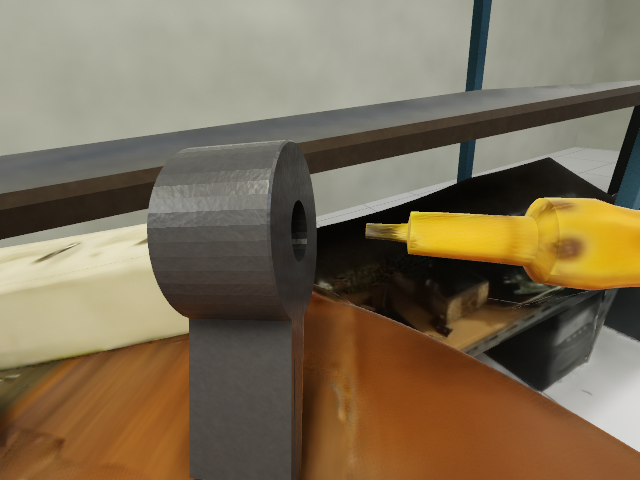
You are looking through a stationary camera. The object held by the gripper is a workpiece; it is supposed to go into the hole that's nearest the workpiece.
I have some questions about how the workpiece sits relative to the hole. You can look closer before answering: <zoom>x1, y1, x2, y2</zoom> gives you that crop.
<zoom>260, 70, 590, 400</zoom>
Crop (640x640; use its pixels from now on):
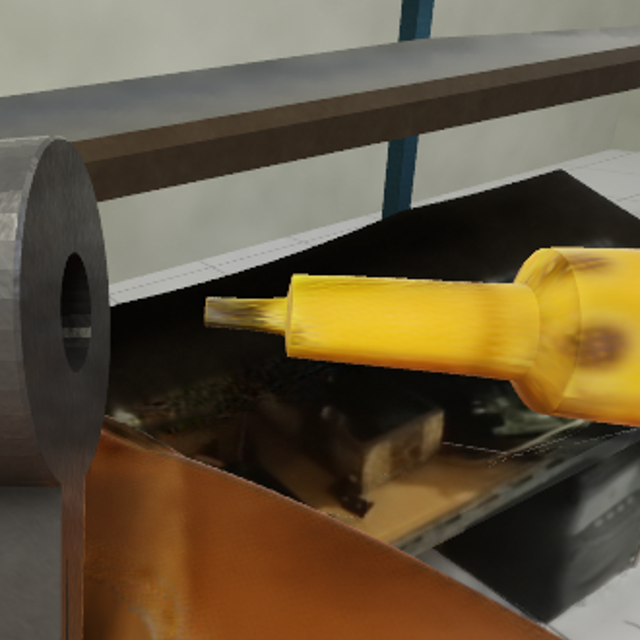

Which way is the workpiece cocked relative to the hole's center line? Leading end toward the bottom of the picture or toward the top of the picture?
up

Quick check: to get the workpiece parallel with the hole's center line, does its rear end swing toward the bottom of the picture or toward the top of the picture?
up

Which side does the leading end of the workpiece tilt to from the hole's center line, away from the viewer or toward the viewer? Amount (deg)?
3° away

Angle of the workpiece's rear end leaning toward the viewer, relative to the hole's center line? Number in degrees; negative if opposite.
3

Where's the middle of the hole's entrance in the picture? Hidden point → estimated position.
(77, 313)

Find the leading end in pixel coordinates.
(206, 311)

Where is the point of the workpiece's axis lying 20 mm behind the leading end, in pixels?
(360, 320)

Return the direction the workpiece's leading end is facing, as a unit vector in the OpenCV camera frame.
[-0.97, -0.06, 0.24]

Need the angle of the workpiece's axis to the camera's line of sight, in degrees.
85

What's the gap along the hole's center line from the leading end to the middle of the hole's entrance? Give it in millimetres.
18.4 mm

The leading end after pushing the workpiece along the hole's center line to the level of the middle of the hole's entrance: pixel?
(77, 315)

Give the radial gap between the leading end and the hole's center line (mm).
0.3
